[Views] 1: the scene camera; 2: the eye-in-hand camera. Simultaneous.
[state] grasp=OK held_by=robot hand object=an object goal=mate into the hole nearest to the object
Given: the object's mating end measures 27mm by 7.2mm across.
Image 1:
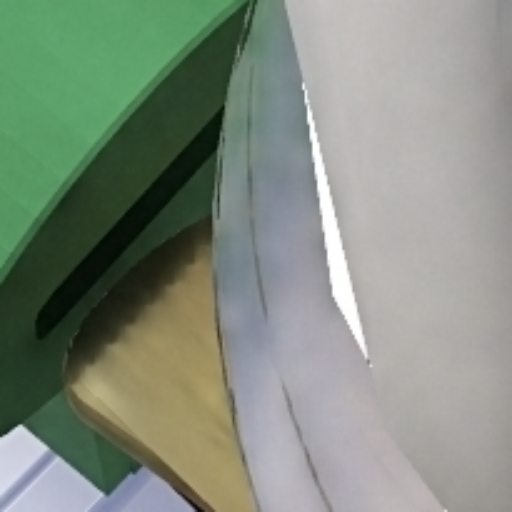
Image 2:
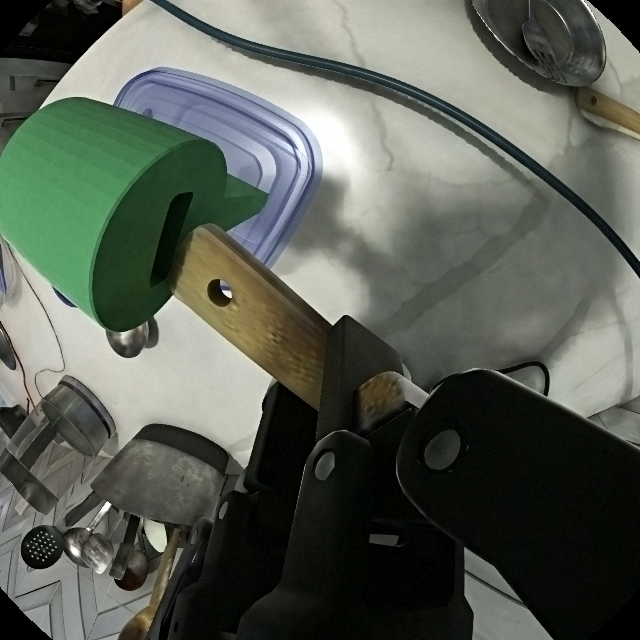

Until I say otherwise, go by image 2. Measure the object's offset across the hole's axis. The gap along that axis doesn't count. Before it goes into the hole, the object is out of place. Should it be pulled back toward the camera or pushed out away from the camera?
Pulled back
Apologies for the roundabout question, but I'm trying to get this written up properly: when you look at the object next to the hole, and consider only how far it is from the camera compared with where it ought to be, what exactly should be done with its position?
Move it closer to the camera
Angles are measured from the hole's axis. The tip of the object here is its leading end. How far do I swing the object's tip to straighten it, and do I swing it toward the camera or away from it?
2°, toward the camera
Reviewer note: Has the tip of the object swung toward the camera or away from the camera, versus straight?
The tip has swung 2° away from the camera.
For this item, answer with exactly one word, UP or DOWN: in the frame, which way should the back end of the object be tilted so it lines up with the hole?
UP
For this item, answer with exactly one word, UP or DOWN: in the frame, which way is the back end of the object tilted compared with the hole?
DOWN
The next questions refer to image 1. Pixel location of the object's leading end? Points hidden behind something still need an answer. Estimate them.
(137, 270)
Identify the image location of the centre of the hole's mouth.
(144, 210)
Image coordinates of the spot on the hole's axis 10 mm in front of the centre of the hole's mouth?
(227, 277)
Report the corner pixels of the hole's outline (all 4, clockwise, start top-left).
(252, 72), (250, 112), (37, 346), (34, 312)
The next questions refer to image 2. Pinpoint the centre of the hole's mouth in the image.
(168, 241)
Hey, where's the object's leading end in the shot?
(180, 251)
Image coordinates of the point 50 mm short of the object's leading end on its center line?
(306, 357)
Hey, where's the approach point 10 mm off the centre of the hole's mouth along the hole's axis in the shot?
(195, 257)
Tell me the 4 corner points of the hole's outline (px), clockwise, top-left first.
(173, 194), (195, 190), (167, 277), (147, 290)
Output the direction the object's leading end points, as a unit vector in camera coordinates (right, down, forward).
[-0.77, -0.64, -0.08]
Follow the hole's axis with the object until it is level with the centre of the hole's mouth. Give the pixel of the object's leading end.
(175, 247)
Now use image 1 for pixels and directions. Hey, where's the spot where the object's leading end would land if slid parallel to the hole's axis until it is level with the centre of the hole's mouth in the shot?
(119, 255)
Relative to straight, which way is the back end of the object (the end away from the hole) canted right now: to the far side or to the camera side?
Camera side
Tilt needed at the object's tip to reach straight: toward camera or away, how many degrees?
Toward, 8°
